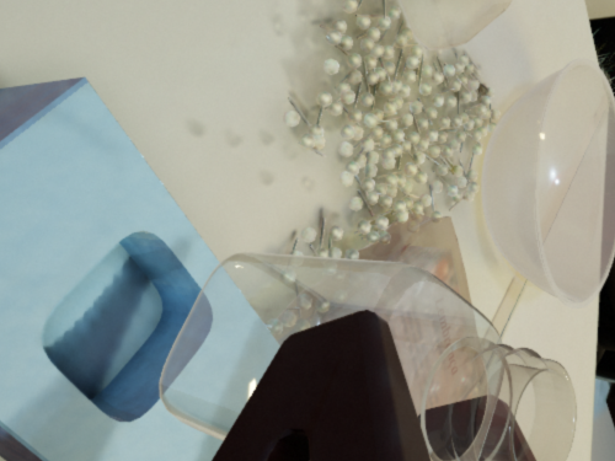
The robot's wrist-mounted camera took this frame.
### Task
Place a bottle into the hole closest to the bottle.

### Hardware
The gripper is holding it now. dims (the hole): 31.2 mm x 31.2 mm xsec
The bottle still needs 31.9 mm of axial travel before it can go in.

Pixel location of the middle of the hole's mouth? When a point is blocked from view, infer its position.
(136, 326)
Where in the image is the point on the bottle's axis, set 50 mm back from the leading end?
(480, 408)
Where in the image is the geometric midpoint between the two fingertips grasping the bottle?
(403, 369)
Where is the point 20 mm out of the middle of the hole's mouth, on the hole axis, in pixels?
(202, 340)
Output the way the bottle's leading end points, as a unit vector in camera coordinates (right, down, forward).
[-0.72, 0.00, 0.69]
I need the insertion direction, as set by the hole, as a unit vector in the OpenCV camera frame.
[-0.82, -0.04, 0.57]
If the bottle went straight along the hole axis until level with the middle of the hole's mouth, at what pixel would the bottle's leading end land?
(135, 326)
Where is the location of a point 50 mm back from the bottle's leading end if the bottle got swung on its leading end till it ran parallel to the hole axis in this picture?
(513, 409)
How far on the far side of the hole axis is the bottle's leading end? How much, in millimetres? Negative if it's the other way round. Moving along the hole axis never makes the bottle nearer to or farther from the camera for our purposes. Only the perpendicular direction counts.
-0.3
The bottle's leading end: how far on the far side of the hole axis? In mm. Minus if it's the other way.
-0.3
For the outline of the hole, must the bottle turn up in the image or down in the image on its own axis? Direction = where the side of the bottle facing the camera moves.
up
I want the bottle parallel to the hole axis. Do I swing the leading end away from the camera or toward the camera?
toward
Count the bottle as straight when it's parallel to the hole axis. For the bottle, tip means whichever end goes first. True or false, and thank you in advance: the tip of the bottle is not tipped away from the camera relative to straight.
False
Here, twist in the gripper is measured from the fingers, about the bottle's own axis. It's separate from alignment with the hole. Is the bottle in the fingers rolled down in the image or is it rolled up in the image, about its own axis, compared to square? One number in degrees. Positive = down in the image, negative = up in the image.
0
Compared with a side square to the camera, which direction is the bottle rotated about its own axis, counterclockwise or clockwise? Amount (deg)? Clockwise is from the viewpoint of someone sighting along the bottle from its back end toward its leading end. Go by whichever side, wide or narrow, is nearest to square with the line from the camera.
clockwise, 11 deg
